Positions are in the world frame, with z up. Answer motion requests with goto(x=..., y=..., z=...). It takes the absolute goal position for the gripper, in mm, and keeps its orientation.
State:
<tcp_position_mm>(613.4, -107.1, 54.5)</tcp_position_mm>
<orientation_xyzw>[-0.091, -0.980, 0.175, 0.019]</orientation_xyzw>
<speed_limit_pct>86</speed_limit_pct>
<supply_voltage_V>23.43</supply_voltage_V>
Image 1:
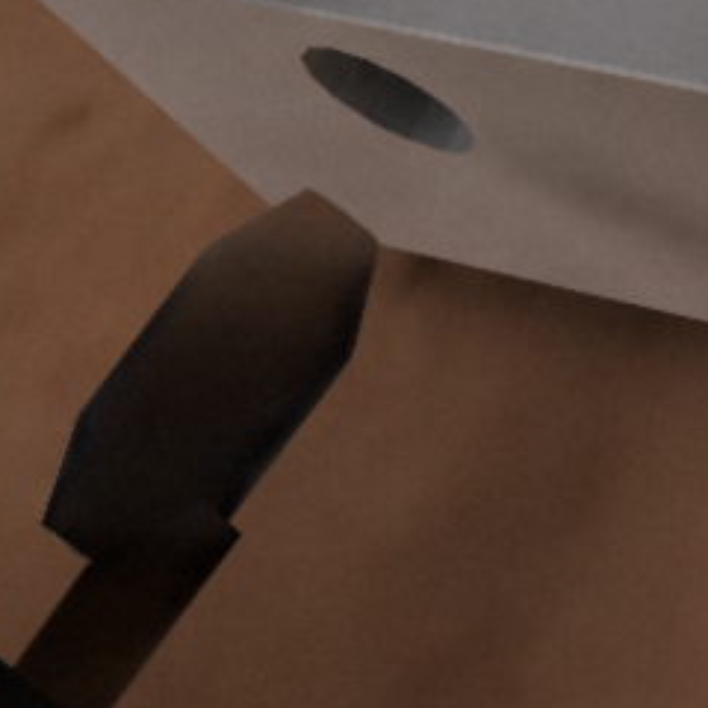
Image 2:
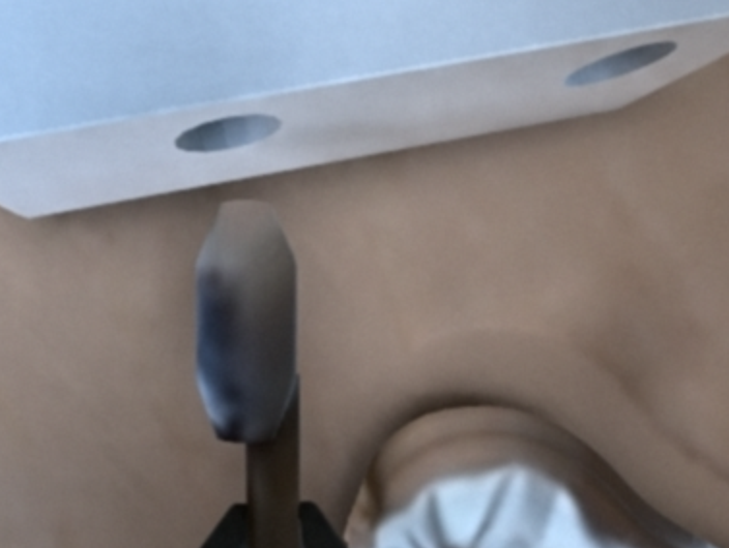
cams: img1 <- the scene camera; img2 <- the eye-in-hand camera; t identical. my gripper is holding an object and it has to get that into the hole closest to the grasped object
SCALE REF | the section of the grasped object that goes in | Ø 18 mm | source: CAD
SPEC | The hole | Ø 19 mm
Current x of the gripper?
613.4 mm

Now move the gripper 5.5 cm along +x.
goto(x=668.4, y=-107.1, z=54.5)
